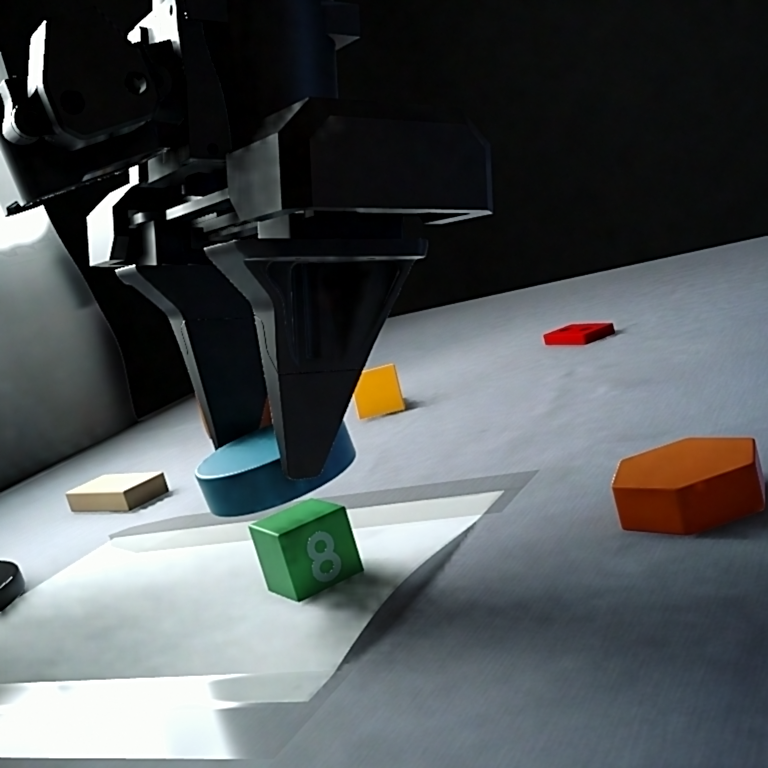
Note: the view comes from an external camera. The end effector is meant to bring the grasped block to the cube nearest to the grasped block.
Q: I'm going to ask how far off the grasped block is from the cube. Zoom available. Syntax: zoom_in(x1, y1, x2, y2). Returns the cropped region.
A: zoom_in(120, 380, 400, 660)
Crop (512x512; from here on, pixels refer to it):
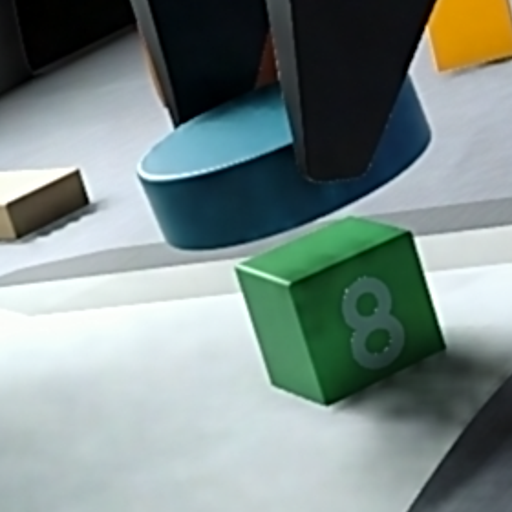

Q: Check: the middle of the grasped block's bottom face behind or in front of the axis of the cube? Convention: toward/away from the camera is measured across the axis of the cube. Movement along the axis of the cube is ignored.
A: In front

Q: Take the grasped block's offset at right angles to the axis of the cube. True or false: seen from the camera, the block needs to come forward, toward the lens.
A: False

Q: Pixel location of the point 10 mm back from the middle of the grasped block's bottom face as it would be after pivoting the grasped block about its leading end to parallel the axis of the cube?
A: x=283, y=134

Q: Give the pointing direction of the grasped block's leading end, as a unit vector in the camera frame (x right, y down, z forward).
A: [0.34, 0.92, 0.21]

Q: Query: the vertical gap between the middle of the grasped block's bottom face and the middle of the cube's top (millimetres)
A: 16.6

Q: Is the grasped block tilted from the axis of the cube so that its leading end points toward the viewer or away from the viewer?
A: Away

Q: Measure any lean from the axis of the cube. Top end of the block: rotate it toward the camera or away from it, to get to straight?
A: Away

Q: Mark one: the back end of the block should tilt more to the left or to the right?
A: right

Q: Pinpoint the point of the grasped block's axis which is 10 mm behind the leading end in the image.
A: x=279, y=136

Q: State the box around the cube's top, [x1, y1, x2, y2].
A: [230, 212, 414, 285]

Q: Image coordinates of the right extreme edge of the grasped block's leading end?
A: x=432, y=132

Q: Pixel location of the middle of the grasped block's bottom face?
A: x=299, y=186

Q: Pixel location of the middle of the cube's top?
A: x=321, y=247

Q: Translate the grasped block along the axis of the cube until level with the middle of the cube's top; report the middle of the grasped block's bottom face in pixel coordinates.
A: x=326, y=271
